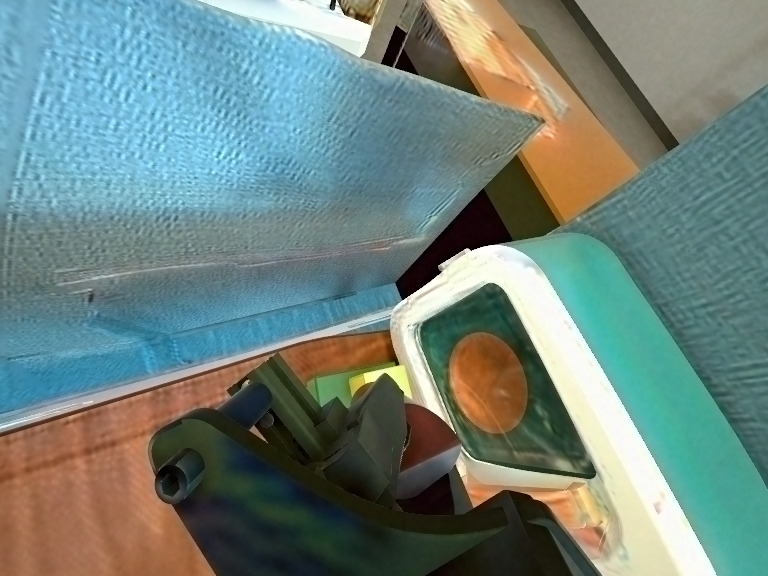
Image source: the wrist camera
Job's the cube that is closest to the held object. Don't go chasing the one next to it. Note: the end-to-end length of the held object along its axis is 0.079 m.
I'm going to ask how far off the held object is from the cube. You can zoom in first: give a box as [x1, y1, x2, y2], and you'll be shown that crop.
[270, 300, 540, 570]
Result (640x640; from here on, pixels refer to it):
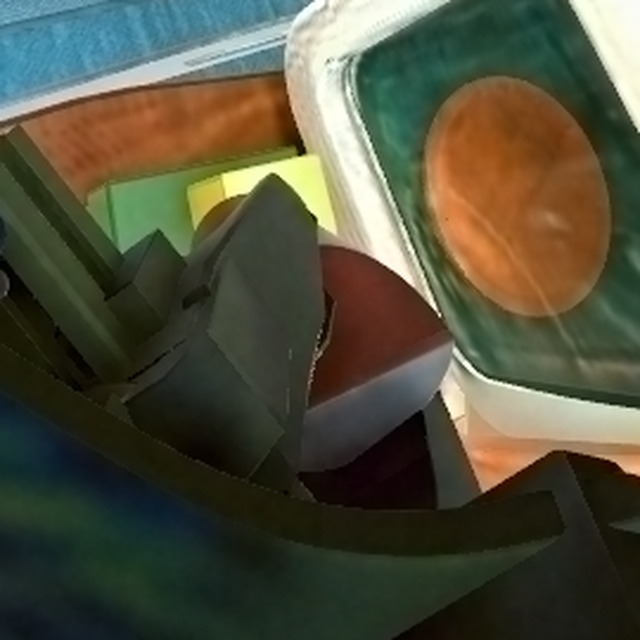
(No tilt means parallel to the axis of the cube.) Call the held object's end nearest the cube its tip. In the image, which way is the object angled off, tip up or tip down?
Tip up
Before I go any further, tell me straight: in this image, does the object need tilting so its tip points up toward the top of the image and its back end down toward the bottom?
No
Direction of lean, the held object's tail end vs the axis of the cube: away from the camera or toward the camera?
toward
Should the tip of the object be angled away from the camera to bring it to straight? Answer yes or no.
no
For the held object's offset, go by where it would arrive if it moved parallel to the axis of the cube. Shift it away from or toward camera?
Away
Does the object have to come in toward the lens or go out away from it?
out
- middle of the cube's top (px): x=285, y=221
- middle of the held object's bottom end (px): x=248, y=254
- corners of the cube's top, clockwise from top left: x=220, y=173, x=319, y=151, x=348, y=267, x=246, y=300
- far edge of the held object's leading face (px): x=306, y=250
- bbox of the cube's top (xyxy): [220, 151, 348, 300]
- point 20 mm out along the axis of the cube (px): x=321, y=215
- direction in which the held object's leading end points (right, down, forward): [-0.20, 0.19, 0.96]
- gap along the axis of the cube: 13.2 mm
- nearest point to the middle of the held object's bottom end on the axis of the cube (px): x=308, y=217
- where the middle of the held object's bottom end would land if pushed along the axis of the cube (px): x=228, y=256
